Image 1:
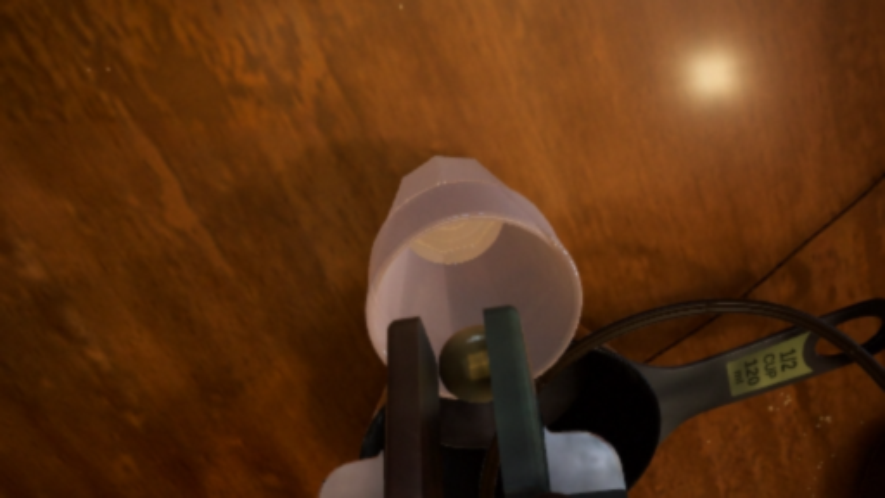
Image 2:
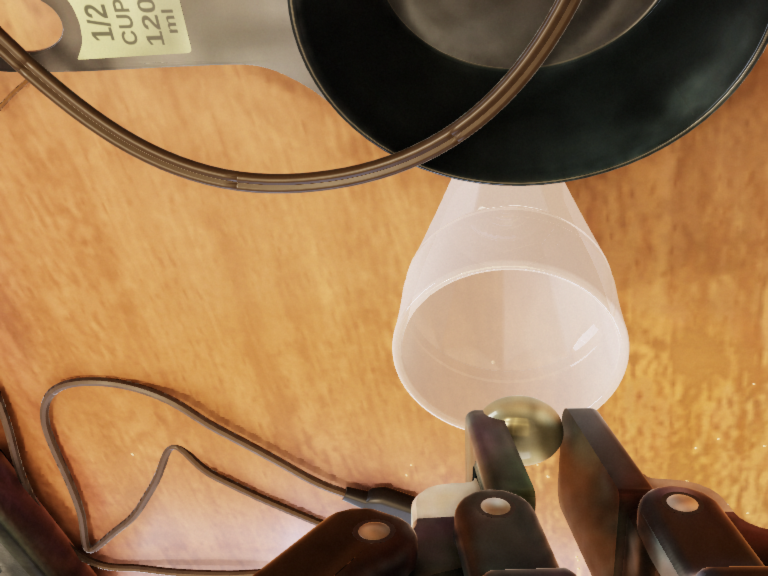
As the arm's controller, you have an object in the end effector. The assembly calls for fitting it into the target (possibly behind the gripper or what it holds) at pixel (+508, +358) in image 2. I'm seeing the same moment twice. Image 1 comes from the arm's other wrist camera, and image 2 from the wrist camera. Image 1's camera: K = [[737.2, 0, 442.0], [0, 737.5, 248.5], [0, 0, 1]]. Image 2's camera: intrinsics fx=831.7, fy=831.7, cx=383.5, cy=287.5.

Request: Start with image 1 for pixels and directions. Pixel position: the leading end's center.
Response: [476, 355]

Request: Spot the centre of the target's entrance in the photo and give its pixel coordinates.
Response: [475, 313]

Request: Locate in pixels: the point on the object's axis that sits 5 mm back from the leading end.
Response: [480, 368]

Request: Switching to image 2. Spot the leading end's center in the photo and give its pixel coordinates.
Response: [519, 417]

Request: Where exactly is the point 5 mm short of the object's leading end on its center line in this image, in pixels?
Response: [519, 437]

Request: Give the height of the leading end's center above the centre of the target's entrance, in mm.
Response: 17.0

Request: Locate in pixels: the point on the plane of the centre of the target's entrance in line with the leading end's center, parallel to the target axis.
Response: [517, 360]

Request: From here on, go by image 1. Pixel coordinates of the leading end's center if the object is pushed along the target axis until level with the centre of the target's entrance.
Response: [466, 313]

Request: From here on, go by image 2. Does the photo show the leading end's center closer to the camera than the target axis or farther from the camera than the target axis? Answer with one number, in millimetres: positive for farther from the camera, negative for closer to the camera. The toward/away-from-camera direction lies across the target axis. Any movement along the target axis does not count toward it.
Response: 0.6

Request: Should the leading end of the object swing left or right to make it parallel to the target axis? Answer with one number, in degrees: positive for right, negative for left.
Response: -2

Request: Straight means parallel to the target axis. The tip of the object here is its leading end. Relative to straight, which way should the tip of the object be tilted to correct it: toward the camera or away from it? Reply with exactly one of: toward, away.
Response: away

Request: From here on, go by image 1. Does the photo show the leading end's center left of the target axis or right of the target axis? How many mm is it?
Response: 2.0 mm left

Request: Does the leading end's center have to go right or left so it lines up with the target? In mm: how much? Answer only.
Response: 2.0 mm right
